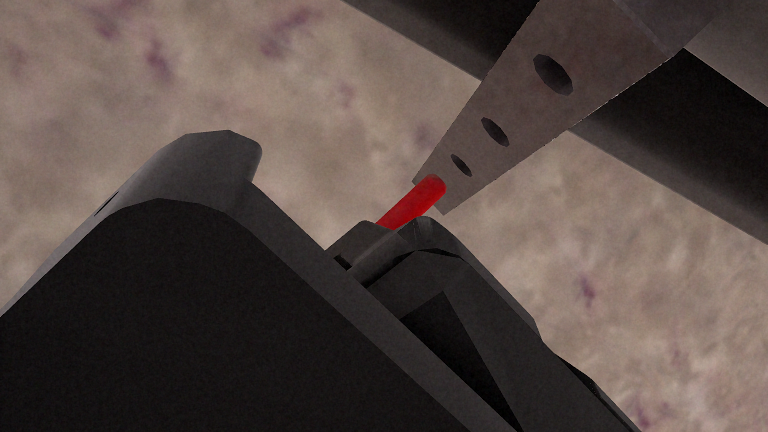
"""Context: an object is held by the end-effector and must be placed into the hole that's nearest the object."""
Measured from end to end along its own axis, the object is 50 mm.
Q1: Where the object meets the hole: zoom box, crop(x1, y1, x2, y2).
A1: crop(360, 80, 540, 260)
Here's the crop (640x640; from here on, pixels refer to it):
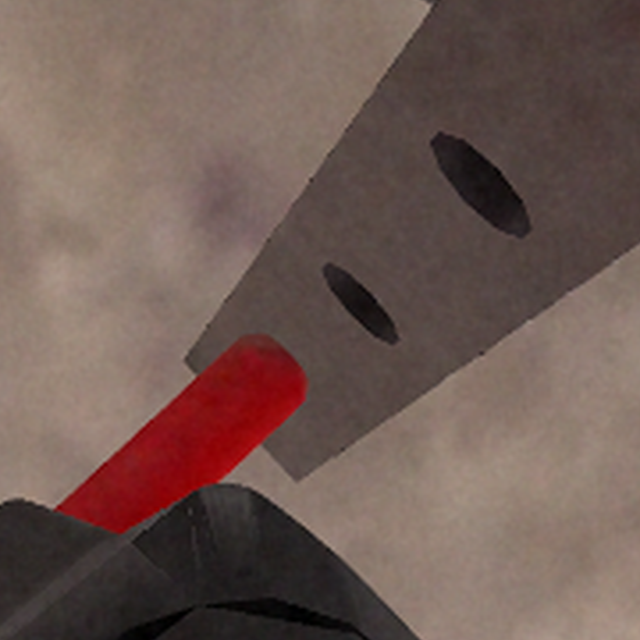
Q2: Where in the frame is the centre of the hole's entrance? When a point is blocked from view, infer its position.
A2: [480, 185]
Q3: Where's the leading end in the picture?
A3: [289, 354]
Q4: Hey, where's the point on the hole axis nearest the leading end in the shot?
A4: [298, 353]
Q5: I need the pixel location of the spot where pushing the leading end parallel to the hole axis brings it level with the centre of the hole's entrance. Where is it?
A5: [468, 188]
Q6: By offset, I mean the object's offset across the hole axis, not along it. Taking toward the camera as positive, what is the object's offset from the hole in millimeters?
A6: -2 mm
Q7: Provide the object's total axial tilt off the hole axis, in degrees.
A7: 1
